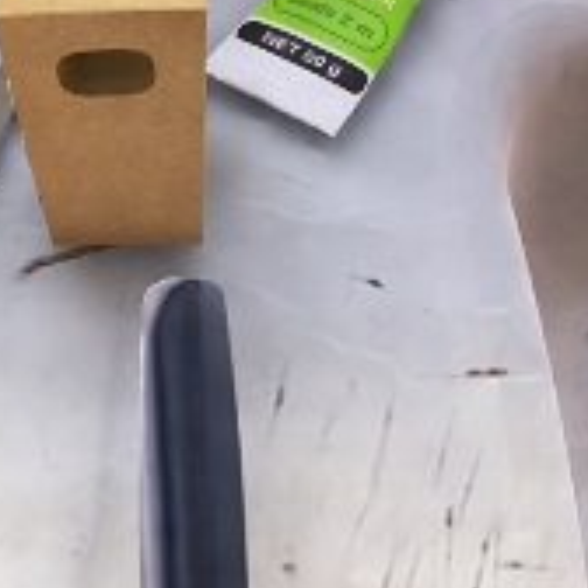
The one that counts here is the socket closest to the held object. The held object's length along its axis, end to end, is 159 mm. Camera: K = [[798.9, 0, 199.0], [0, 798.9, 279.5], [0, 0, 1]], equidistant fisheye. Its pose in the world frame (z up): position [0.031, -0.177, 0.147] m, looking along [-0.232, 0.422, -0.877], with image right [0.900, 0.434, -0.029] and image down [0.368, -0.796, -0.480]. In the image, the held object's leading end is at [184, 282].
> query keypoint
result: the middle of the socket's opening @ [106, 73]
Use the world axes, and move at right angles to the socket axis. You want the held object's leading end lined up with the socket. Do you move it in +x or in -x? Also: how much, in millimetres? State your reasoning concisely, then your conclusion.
Move right ≈ -12.9 mm, along [0.89, 0.45, -0.10]
Move away from the camera ≈ -11.9 mm, along [-0.09, -0.05, -0.99]
x: -12.9 × 0.89 + -11.9 × -0.09 = -10.4 mm
Answer: -x, 10.4 mm

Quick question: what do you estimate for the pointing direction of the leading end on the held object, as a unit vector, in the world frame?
[-0.47, 0.88, -0.02]

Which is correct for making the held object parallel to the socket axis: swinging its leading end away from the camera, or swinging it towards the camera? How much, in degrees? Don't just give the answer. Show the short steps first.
Leading end at [184, 282]
30 mm back along its center line: [190, 474]
If it were straight, that would be at [186, 475]
The difference has a component of 0.9 px towards the camera
At about 1.91 px/mm, that's 0.9 / 1.91 = 0.5 mm
Its back end leans asin(0.5 / 30) = 1° that way, so its leading end points away from the camera
Answer: Towards, 1°

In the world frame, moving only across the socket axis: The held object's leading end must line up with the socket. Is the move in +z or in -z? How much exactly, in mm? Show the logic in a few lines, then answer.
Move right ≈ -12.9 mm, along [0.89, 0.45, -0.10]
Move away from the camera ≈ -11.9 mm, along [-0.09, -0.05, -0.99]
z: -12.9 × -0.1 + -11.9 × -0.99 = 13.1 mm
Answer: +z, 13.1 mm

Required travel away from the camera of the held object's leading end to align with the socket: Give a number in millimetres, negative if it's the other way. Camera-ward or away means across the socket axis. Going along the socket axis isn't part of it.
-11.9

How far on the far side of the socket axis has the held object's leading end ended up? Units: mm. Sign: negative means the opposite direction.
11.9

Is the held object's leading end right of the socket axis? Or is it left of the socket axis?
Right

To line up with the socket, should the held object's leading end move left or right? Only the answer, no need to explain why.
Left

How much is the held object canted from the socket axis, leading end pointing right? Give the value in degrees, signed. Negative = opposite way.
-1

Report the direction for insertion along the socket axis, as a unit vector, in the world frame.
[-0.45, 0.89, 0.00]
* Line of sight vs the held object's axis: 61°
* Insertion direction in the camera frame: [-0.02, -0.88, 0.48]
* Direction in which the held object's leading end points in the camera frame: [-0.03, -0.87, 0.49]
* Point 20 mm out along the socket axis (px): [99, 172]
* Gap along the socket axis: 31.4 mm
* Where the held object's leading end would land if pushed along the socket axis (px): [182, 122]
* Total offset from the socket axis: 17.6 mm
